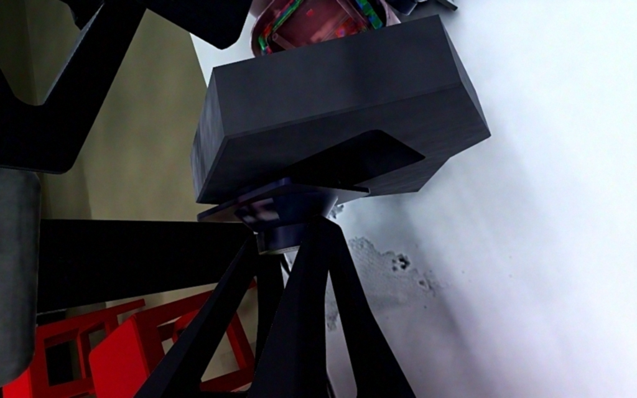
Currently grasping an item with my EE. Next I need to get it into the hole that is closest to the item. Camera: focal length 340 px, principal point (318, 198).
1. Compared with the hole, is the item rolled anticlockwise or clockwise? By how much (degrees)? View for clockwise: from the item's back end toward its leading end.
5° anticlockwise
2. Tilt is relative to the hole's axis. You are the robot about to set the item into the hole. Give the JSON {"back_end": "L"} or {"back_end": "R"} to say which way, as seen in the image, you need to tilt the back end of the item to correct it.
{"back_end": "R"}
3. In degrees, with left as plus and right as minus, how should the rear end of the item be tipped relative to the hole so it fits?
-2°
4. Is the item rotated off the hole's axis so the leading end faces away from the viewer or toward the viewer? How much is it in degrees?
1° toward
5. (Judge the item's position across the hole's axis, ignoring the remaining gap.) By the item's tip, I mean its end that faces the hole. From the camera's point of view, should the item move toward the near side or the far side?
Toward the near side.
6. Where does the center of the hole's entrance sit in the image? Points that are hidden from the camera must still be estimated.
(342, 170)
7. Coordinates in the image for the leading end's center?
(284, 190)
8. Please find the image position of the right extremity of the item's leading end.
(339, 180)
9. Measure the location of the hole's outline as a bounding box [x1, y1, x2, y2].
[244, 127, 428, 196]
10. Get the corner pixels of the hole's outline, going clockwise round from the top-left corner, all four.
(244, 185), (376, 127), (428, 158), (323, 196)
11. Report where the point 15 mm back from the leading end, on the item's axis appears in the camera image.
(290, 225)
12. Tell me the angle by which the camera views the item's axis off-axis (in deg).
76
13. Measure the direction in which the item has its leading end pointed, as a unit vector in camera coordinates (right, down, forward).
[-0.18, -0.96, 0.20]
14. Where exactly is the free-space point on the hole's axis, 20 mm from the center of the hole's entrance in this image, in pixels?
(354, 220)
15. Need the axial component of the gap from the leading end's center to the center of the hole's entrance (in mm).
1
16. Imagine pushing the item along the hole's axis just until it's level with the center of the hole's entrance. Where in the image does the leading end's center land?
(283, 189)
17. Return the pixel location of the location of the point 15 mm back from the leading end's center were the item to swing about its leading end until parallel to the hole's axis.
(291, 225)
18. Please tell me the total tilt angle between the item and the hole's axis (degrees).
2
